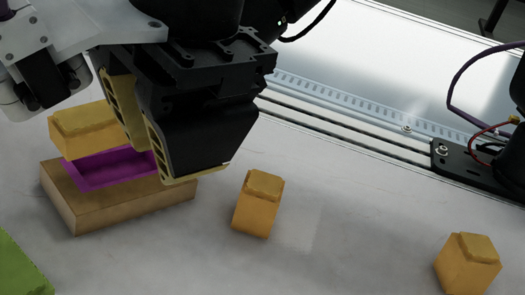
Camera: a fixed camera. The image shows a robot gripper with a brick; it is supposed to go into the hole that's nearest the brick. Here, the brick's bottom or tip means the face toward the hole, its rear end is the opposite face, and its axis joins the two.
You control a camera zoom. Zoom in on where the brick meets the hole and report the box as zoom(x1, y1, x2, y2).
zoom(0, 5, 290, 295)
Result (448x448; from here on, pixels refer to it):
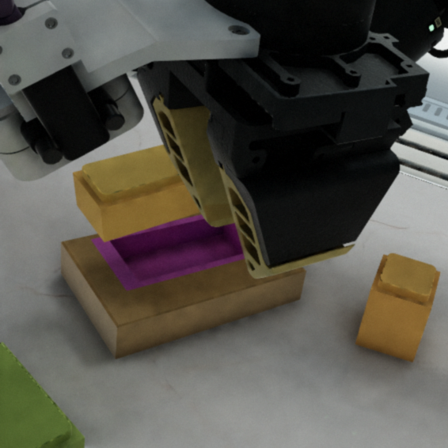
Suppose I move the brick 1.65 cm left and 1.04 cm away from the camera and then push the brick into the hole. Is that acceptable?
Not yet. That move goes the wrong way. Swing the brick's rear end 6° right, pivoting on its bottom. Shift the brick 1.65 cm right and 1.04 cm away from the camera. Then guide it straight in.
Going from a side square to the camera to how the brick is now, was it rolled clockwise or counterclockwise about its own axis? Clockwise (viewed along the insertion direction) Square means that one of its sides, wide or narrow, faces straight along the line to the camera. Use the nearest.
Counterclockwise
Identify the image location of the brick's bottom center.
(155, 204)
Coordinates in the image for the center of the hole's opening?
(185, 245)
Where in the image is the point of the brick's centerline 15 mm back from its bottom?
(153, 178)
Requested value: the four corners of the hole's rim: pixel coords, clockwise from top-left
(109, 240), (225, 213), (257, 249), (138, 281)
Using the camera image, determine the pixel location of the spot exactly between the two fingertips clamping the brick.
(195, 178)
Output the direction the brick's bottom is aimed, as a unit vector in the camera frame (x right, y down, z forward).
[-0.14, 0.79, 0.60]
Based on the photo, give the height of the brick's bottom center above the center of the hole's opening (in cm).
3.20
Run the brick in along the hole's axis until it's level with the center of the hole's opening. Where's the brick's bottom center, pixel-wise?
(151, 255)
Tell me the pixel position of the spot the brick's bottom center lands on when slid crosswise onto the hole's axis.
(190, 195)
